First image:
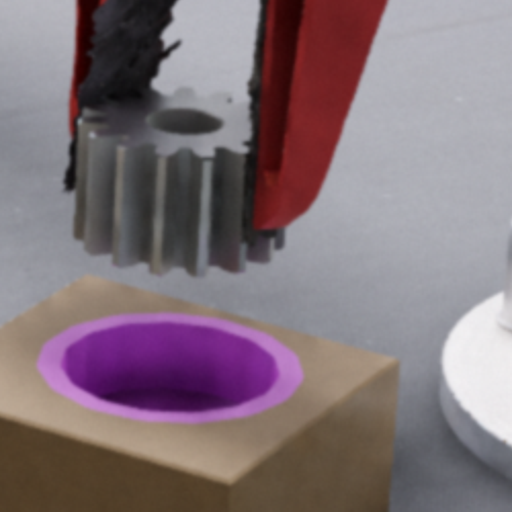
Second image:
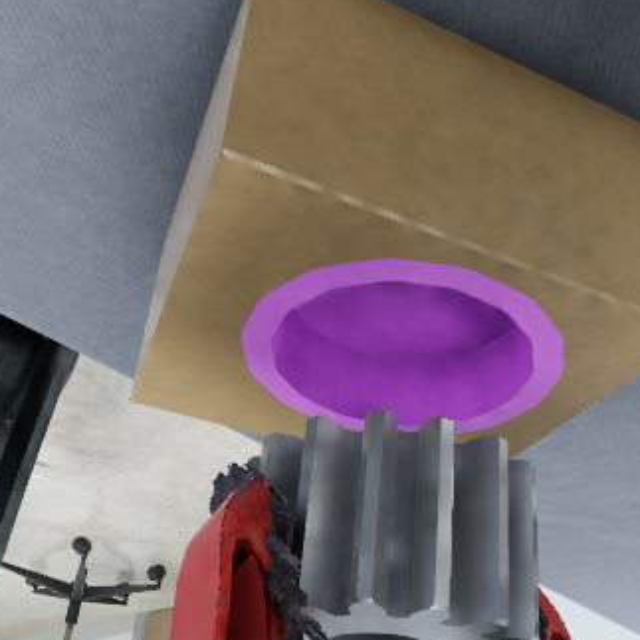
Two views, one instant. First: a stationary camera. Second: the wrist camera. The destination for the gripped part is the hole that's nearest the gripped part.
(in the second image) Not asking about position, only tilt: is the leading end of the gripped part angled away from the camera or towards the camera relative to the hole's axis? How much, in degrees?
1.2° away
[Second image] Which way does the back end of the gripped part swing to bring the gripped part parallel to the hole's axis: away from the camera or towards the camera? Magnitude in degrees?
1.2° away
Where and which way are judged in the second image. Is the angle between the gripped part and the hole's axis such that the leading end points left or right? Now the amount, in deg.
0.2° left
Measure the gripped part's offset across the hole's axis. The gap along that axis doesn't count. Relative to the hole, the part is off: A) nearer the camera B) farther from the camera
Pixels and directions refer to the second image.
A
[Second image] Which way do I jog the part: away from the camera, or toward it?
away
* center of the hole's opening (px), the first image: (170, 366)
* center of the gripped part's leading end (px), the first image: (178, 238)
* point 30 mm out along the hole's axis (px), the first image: (177, 228)
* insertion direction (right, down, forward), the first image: [-0.03, 0.90, 0.43]
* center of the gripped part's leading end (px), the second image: (392, 481)
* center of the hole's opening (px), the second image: (401, 364)
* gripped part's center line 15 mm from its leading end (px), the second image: (385, 578)
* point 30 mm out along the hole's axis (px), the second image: (390, 530)
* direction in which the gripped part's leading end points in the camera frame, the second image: [0.06, -0.90, 0.43]
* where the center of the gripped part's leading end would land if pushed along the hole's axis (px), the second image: (401, 340)
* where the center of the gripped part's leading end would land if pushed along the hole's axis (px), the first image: (172, 351)
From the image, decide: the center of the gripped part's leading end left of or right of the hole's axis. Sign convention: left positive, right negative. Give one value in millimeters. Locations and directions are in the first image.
-0.4
